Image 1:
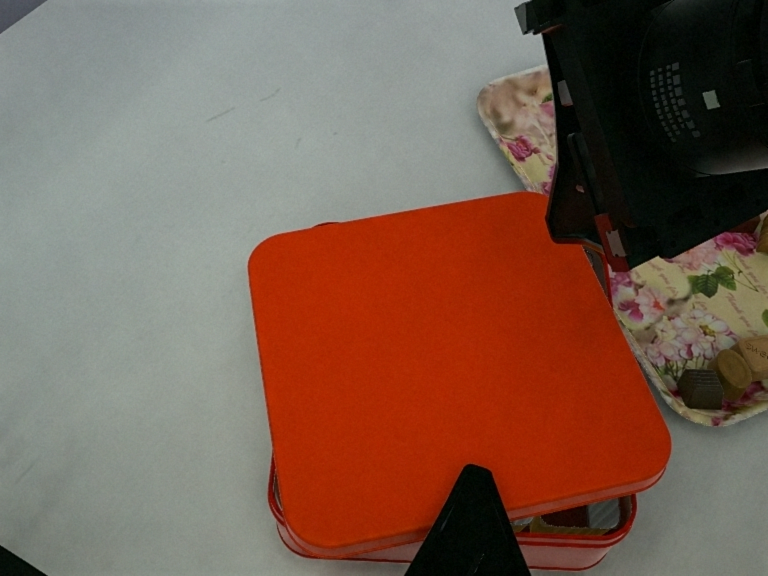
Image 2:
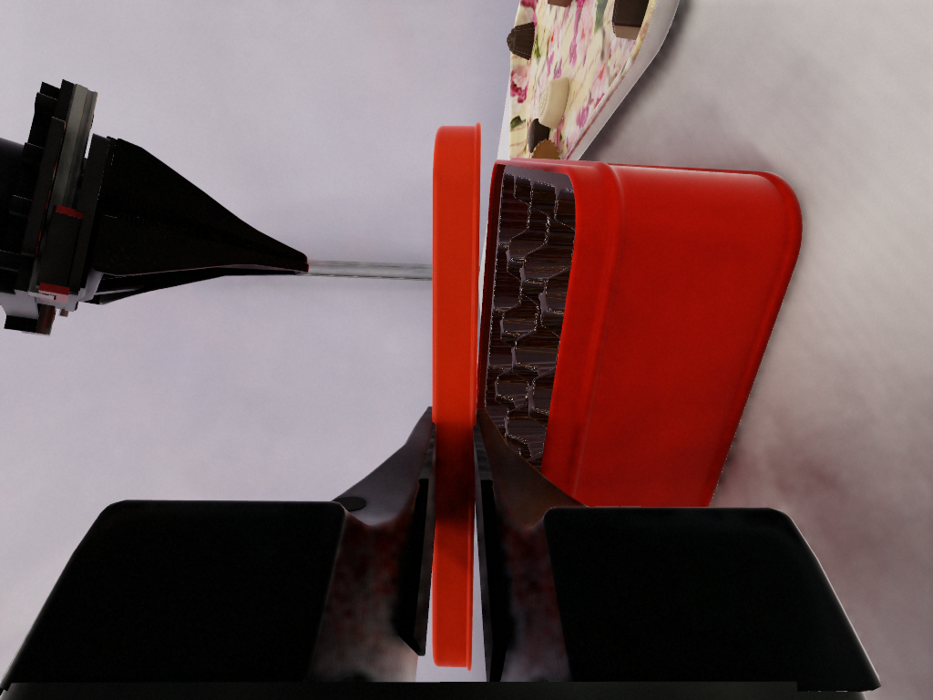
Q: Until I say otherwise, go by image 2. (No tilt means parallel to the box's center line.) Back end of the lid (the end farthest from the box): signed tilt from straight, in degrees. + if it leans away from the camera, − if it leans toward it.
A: 6.0°

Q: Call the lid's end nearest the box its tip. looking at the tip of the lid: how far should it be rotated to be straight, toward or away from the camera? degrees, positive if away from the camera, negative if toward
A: +6.0°

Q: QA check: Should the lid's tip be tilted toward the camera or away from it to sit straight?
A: The tip should be tilted 6.0° away from the camera.

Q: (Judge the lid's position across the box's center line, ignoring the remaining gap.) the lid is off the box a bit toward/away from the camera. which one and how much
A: away, 1.4 mm

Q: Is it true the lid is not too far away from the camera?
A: No

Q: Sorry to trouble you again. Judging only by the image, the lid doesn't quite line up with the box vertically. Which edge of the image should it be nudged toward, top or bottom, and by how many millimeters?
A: Top, 7.2 mm

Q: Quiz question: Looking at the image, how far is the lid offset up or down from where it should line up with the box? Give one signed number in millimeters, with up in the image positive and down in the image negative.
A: -7.2 mm
